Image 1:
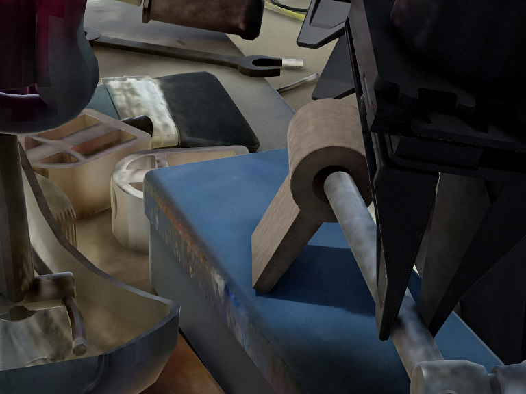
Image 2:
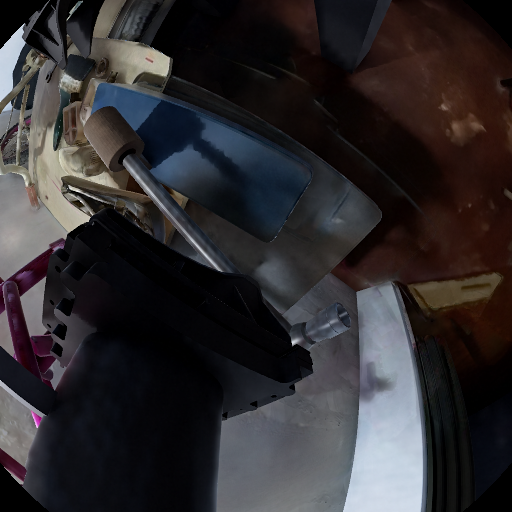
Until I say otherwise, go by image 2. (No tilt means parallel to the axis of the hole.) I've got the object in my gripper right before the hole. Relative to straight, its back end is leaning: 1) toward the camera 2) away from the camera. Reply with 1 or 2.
1

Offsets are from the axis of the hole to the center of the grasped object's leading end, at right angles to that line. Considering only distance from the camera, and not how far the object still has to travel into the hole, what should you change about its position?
Move it farther from the camera

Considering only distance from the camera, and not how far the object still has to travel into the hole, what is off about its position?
It is too close to the camera

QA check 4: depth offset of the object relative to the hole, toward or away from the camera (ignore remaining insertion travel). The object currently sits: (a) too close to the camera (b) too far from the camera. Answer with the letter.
a
